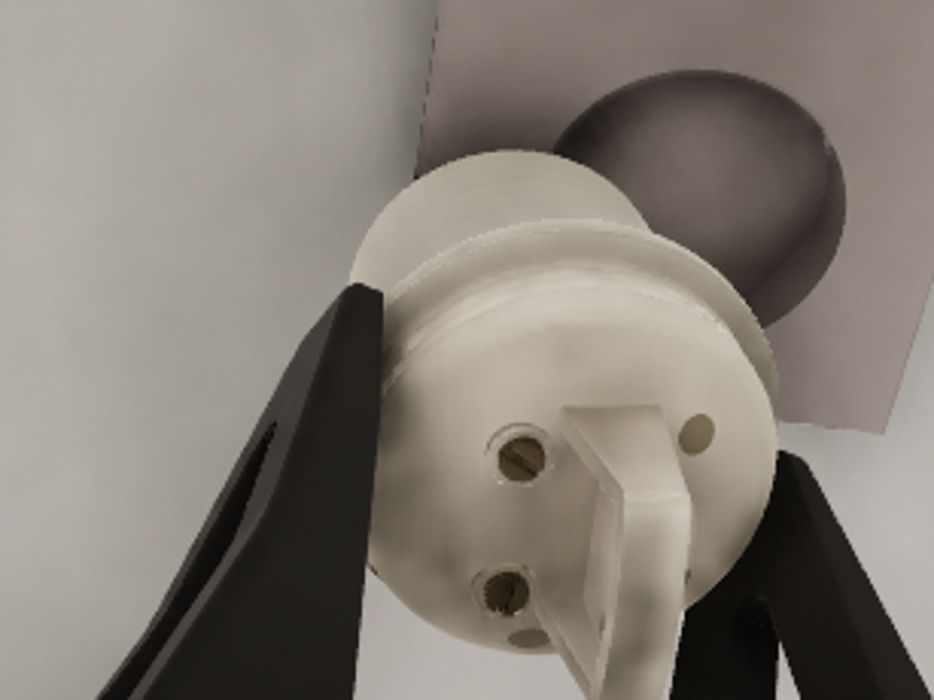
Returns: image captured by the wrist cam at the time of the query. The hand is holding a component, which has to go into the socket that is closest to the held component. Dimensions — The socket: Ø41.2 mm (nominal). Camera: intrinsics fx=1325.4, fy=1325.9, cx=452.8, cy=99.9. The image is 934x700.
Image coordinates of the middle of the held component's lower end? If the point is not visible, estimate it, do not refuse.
(503, 293)
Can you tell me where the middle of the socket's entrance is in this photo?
(688, 215)
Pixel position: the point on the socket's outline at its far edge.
(705, 347)
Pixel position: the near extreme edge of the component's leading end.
(476, 151)
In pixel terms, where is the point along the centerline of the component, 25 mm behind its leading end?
(541, 400)
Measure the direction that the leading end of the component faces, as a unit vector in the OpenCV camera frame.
[-0.13, -0.34, 0.93]
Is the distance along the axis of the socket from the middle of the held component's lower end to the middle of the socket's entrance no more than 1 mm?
no
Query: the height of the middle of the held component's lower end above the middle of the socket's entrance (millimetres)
9.5
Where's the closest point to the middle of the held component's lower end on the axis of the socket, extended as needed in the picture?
(699, 250)
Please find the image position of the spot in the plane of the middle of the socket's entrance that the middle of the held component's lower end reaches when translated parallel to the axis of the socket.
(502, 257)
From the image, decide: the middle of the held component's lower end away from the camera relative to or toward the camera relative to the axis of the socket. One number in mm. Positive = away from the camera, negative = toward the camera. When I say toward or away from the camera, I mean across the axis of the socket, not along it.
2.2
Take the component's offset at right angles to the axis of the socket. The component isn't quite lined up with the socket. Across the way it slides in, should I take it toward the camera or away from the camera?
toward
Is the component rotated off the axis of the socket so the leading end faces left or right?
left
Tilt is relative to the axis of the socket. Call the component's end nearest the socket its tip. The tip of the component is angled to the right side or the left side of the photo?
It is angled to the left side.
